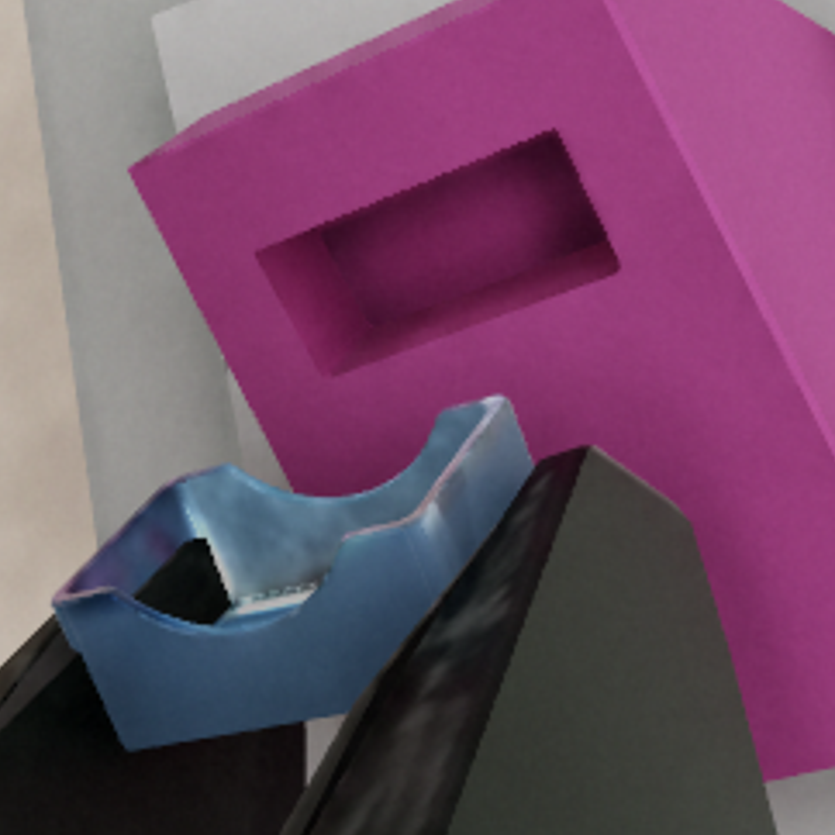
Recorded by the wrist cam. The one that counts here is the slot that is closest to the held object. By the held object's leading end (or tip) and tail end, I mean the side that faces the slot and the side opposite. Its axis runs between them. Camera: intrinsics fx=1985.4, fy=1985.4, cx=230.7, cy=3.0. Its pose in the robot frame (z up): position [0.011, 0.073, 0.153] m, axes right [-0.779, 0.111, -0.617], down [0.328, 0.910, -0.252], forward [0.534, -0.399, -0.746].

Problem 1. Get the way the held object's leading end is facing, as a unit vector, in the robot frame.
[0.06, -0.52, -0.85]
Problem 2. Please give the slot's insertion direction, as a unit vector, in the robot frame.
[0.06, -0.53, -0.85]
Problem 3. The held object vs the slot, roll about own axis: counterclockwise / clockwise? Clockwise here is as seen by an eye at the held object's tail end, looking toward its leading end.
clockwise
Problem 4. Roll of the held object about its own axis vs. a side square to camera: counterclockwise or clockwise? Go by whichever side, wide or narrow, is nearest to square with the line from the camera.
clockwise
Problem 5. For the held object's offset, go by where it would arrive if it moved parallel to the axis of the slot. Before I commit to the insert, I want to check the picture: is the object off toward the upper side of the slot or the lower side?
It's off toward the lower side in the picture.
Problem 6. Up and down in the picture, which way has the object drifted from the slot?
Down
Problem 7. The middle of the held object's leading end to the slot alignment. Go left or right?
left
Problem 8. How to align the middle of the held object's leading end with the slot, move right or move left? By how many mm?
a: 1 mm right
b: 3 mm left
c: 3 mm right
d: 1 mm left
b
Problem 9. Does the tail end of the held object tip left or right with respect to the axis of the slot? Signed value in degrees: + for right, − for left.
0
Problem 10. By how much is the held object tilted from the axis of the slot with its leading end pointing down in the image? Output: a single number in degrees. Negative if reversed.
0
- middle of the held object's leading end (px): (364, 507)
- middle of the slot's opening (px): (432, 260)
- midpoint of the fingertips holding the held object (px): (320, 491)
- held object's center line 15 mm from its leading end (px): (259, 642)
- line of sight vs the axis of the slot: 29°
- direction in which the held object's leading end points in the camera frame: [0.42, -0.24, 0.88]
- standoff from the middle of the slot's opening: 21 mm
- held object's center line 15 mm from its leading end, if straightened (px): (259, 644)
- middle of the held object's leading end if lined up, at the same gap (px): (311, 393)
